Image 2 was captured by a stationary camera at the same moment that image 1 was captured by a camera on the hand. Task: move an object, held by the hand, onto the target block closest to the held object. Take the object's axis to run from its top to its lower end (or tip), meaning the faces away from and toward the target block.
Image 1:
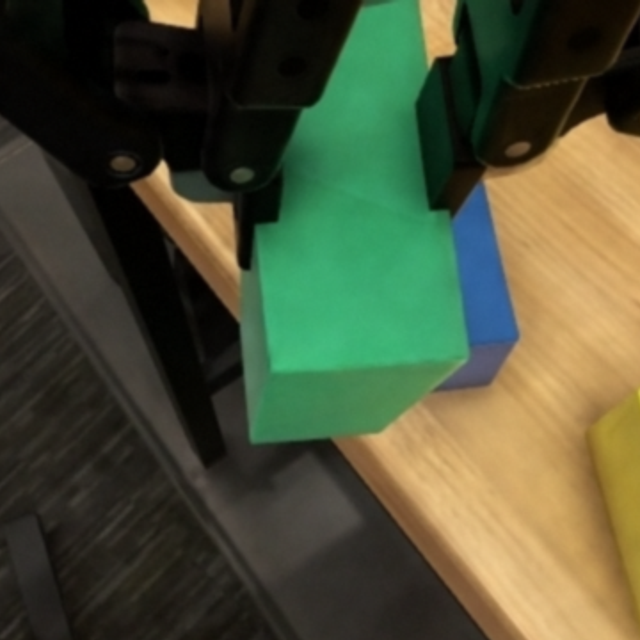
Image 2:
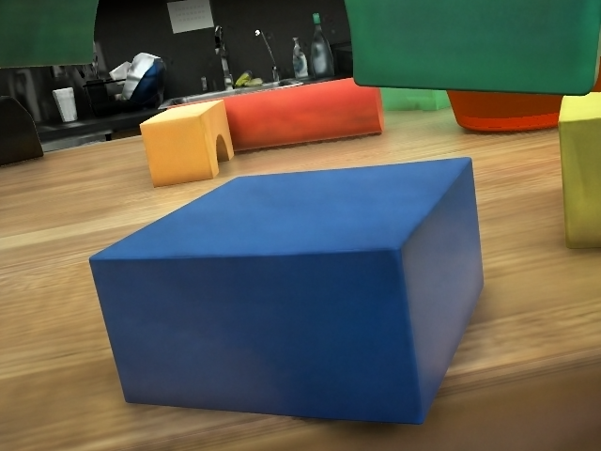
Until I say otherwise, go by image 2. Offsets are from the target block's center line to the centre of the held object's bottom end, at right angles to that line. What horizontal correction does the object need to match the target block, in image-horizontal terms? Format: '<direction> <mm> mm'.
right 17.4 mm
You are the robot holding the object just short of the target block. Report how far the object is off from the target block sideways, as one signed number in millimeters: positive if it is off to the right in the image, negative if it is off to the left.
-17.4 mm
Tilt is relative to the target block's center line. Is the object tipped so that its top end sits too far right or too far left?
right
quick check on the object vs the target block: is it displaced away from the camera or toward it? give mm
toward the camera, 26.3 mm
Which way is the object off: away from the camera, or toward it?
toward
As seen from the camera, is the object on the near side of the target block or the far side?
near
